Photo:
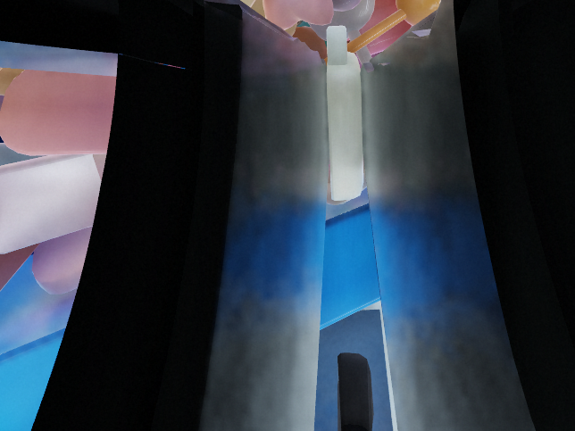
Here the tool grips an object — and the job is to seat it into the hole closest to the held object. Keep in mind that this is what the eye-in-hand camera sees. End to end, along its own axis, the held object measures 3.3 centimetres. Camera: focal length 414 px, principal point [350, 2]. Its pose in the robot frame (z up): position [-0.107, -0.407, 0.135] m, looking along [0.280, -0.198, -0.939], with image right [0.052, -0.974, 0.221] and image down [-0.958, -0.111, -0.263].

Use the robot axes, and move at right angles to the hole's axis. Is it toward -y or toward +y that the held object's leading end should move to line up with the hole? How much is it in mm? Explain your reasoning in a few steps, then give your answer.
Move to the right ≈ 0.0 mm, along [0.10, -0.97, 0.21]
Move away from the viewer ≈ -9.7 mm, along [0.47, -0.14, -0.87]
y: 0.0 × -0.97 + -9.7 × -0.14 = 1.4 mm
=> 1.4 mm +y
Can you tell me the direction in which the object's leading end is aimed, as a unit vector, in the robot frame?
[-0.86, -0.18, -0.48]
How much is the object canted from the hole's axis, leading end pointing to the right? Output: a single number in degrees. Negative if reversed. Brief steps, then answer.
Leading end at [346, 186]
30 mm back along its center line: [342, 41]
If it were straight, that would be at [340, 39]
The difference has a component of 1.5 px to the right
At about 5.59 px/mm, that's 1.5 / 5.59 = 0.3 mm
Its rear end leans asin(0.3 / 30) = 1° that way, so its leading end points to the left
=> -1
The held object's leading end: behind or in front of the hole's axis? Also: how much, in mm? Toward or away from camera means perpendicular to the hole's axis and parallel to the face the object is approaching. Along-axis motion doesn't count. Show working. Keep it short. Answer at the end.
Leading end at [346, 186], hole at [354, 393]
Gap along the axis ≈ 37.8 mm
Pushed straight in, it lands at [352, 342]
Its miss has a component of 50.9 px away from the viewer
Scale that way ≈ 5.25 px/mm
Offset = 50.9 / 5.25 = 9.7 mm
=> 9.7 mm behind
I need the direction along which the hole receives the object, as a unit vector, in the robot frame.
[-0.88, -0.18, -0.44]
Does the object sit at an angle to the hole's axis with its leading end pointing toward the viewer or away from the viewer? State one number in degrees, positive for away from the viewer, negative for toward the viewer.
2
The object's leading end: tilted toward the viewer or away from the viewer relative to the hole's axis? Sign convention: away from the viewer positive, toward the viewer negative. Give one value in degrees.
2
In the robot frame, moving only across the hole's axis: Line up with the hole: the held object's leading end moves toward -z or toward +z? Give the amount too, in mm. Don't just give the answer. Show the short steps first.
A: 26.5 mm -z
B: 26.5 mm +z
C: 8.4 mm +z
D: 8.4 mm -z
Move to the right ≈ 0.0 mm, along [0.10, -0.97, 0.21]
Move away from the viewer ≈ -9.7 mm, along [0.47, -0.14, -0.87]
z: 0.0 × 0.21 + -9.7 × -0.87 = 8.4 mm
=> C
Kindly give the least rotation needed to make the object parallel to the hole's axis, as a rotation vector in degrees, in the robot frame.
[0, 2, 0]
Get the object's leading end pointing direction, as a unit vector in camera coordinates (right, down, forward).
[0.02, 0.97, 0.24]
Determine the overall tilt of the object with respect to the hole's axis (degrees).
2
